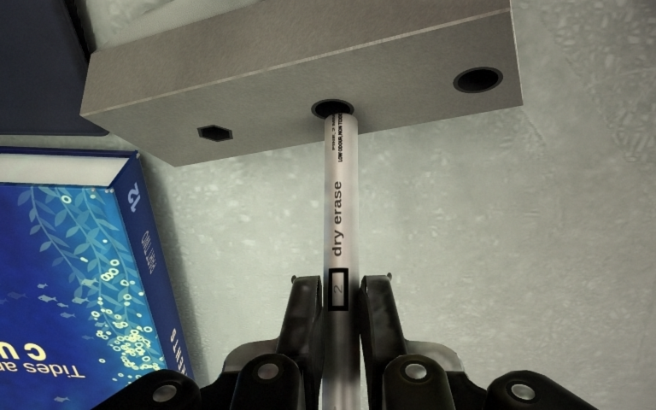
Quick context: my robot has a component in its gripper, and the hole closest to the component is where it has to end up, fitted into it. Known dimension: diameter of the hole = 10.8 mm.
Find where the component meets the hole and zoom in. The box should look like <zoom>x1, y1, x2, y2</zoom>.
<zoom>260, 70, 410, 220</zoom>
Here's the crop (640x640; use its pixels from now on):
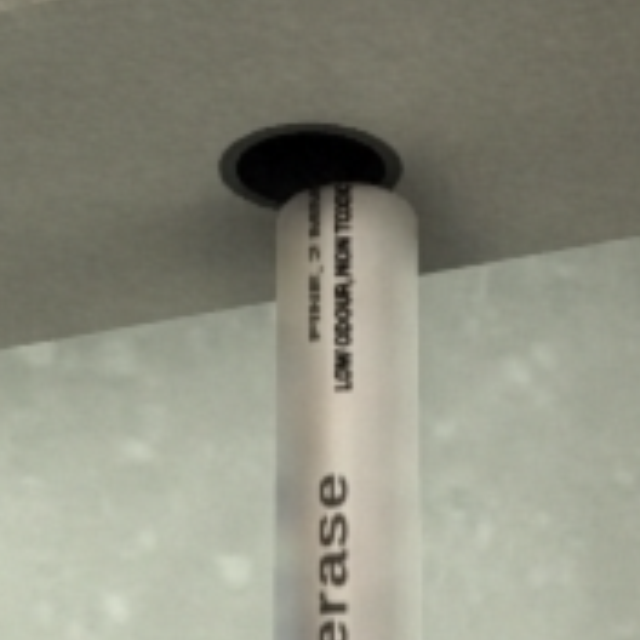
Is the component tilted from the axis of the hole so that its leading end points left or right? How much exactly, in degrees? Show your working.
Leading end at (347, 211)
30 mm back along its center line: (347, 604)
If it were straight, that would be at (344, 602)
The difference has a component of 3.0 px right
At about 14.55 px/mm, that's 3.0 / 14.55 = 0.2 mm
Its rear end leans asin(0.2 / 30) = 0° that way
Answer: 0°
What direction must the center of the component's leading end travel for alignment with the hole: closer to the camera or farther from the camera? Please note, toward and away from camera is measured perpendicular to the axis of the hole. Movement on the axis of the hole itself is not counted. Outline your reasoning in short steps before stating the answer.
Leading end at (347, 211), hole at (310, 170)
Gap along the axis ≈ 2.0 mm
Pushed straight in, it lands at (347, 186)
Its miss has a component of 16.2 px farther from the camera
Scale that way ≈ 6.73 px/mm
Offset = 16.2 / 6.73 = 2.4 mm
Answer: closer
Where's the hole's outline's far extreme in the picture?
(310, 205)
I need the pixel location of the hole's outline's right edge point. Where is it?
(385, 170)
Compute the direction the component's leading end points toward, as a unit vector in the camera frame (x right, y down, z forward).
[0.01, -0.95, 0.30]
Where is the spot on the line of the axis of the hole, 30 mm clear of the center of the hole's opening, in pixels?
(305, 562)
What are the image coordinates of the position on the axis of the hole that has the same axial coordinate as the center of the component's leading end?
(310, 194)
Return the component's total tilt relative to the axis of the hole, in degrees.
1
